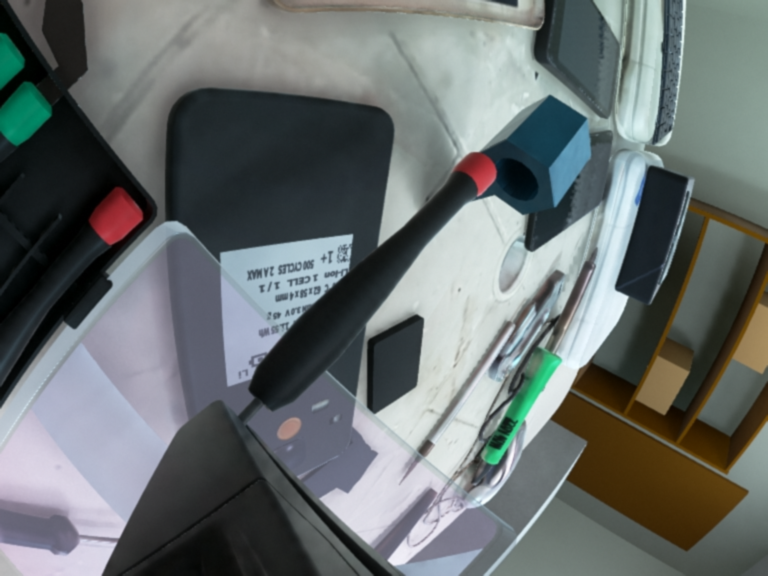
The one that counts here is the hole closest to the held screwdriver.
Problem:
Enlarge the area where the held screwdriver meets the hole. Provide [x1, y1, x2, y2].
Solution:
[360, 60, 570, 270]
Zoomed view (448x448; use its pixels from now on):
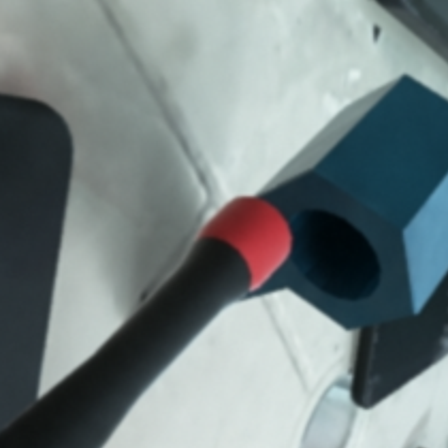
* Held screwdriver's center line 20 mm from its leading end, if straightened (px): [167, 322]
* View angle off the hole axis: 49 degrees
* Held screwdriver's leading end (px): [257, 228]
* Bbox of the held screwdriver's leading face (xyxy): [222, 192, 294, 263]
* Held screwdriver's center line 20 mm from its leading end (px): [181, 307]
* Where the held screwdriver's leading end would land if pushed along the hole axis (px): [293, 191]

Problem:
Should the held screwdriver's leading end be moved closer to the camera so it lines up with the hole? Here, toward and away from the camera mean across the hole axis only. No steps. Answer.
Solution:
No

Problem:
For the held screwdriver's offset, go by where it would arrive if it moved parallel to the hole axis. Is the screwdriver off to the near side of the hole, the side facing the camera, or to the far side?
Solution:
near
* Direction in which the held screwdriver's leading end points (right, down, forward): [0.59, -0.65, 0.47]
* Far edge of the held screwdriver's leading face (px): [238, 251]
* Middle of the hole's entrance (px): [331, 256]

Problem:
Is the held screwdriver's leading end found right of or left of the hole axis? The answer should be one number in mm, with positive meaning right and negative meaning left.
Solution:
-9.9

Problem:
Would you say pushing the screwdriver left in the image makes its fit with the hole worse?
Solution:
Yes

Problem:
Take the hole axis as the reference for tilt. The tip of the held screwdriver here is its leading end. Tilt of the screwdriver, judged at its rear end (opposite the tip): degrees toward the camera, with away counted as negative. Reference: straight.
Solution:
12°

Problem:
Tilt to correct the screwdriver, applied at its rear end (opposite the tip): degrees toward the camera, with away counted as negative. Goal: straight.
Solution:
-12°
